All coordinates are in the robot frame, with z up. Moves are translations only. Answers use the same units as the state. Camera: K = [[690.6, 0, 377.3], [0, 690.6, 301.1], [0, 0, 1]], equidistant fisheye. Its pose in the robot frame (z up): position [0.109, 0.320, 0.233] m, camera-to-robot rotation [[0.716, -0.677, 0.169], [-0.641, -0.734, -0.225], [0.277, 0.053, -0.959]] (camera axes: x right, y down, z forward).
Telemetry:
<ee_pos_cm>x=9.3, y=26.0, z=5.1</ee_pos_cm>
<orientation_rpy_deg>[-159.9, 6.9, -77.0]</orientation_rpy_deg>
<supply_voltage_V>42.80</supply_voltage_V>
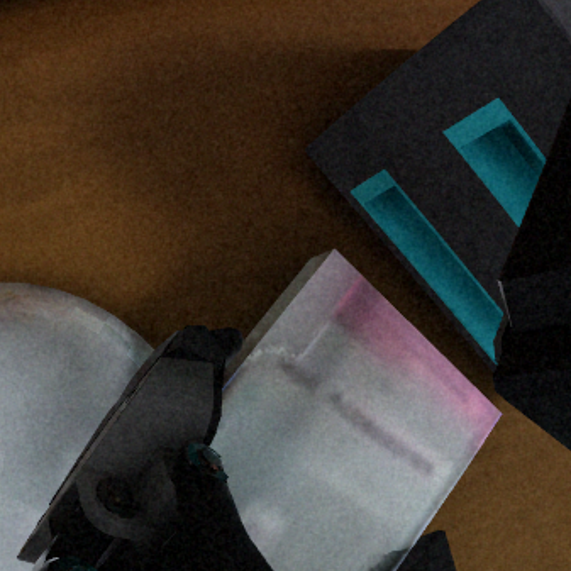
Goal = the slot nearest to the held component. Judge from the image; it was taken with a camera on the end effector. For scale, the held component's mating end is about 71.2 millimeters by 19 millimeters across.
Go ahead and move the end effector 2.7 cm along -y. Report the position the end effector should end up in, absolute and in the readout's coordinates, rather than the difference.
x=9.3, y=23.3, z=5.1
